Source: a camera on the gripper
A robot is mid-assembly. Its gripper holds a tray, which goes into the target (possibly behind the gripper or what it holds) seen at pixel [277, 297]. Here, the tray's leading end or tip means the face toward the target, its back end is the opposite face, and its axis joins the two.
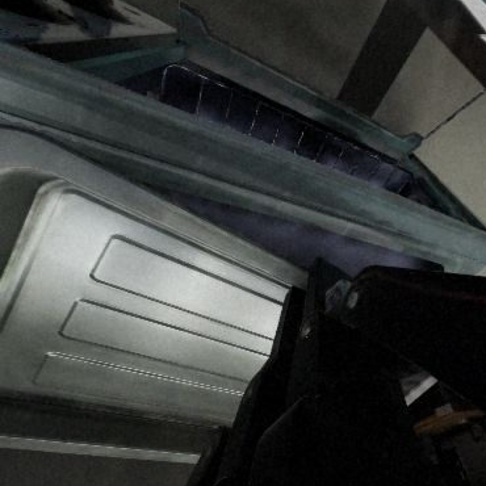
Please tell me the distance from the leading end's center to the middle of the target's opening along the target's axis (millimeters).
38.8 mm
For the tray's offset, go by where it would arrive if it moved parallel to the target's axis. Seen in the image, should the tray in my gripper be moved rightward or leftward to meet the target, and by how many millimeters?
Rightward, 17.5 mm
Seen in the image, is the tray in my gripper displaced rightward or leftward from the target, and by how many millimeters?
Leftward, 17.5 mm
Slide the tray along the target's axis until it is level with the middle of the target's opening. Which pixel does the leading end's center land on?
(250, 297)
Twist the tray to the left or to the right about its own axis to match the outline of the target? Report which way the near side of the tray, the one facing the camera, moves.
Left
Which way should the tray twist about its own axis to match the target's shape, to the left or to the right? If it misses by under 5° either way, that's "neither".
Left
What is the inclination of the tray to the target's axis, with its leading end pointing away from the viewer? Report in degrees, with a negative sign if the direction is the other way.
14
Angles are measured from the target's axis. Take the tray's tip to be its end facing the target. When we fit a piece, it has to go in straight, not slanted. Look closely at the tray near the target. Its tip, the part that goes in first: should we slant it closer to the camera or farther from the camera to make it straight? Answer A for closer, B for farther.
A
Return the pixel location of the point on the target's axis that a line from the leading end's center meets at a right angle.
(274, 357)
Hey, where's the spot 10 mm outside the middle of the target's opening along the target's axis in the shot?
(276, 310)
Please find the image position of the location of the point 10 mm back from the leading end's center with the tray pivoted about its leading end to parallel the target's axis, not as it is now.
(238, 382)
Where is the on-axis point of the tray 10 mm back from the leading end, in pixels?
(238, 379)
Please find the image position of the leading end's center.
(241, 360)
